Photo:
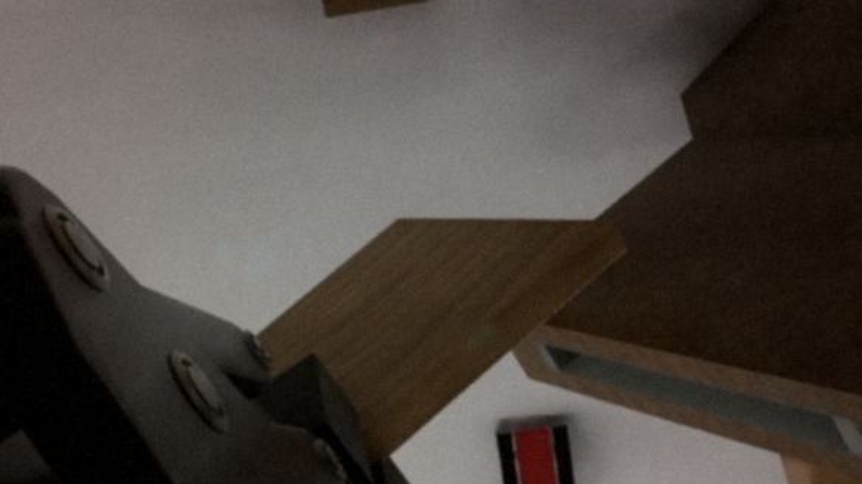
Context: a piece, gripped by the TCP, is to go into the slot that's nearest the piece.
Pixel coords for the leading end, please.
(496, 230)

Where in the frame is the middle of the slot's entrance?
(673, 389)

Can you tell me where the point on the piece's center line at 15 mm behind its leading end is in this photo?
(406, 306)

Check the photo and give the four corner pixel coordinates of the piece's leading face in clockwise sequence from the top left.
(399, 216), (608, 217), (627, 248), (415, 239)

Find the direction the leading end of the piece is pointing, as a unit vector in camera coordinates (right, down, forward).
[0.75, -0.62, 0.21]

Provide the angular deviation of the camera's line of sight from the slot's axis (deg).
68

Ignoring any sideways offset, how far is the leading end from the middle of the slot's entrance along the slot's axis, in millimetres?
2 mm

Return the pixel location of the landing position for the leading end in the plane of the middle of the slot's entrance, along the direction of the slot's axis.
(511, 218)

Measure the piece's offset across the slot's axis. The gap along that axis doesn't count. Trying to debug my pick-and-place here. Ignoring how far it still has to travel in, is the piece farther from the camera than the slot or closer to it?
Farther

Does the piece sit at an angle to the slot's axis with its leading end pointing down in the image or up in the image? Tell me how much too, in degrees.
1° up

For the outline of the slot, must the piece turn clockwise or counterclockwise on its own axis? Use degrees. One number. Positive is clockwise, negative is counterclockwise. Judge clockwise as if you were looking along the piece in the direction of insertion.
3

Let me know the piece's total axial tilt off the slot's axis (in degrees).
1
